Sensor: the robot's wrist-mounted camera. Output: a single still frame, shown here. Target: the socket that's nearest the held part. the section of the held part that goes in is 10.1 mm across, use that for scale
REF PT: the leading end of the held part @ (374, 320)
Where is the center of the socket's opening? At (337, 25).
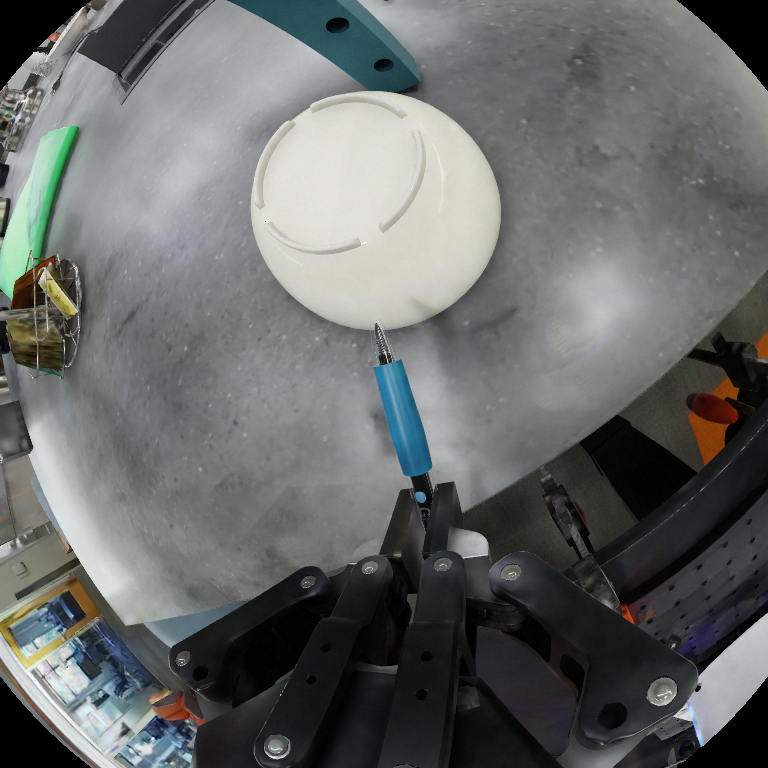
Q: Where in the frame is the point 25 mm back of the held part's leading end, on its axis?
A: (395, 392)

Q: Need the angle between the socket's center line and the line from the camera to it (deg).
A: 36

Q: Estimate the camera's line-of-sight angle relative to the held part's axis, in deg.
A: 88

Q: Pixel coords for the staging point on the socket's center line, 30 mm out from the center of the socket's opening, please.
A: (342, 61)

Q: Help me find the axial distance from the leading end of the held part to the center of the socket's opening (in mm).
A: 142

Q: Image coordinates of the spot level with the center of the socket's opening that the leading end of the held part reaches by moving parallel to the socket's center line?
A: (337, 29)

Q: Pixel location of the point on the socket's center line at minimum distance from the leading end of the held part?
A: (376, 319)

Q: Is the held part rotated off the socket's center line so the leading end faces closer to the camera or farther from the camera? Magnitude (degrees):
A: 1° closer

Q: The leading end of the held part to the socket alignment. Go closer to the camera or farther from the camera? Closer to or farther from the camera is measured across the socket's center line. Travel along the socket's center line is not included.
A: Closer

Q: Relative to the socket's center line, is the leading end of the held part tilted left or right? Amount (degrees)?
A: 9° left

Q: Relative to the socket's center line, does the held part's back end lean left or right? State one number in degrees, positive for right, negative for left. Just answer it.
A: 9
